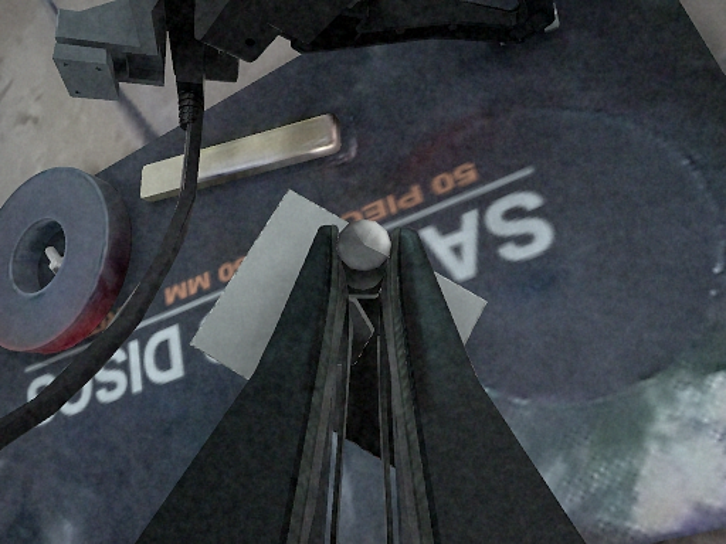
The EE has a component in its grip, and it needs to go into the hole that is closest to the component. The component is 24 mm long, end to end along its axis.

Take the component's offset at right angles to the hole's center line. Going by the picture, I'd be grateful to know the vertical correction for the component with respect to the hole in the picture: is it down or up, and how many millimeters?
Down, 11 mm

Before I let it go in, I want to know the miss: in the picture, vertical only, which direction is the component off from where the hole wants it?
Up

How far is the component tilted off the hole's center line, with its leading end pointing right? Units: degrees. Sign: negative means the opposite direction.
-0.5

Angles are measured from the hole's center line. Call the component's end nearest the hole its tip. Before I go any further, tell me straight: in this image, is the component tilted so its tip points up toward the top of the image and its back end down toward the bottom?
No

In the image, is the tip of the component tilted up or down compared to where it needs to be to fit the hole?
down

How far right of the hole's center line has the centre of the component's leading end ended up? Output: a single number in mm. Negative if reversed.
6
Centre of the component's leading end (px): (361, 274)
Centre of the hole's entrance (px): (332, 328)
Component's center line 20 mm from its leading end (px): (364, 250)
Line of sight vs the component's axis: 11.4°

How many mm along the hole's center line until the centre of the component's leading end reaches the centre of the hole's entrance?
Can't tell exactly from nearly end-on: roughly 0 to 6 mm. A side view would help.
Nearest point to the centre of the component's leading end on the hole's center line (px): (331, 327)
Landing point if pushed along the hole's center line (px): (361, 276)
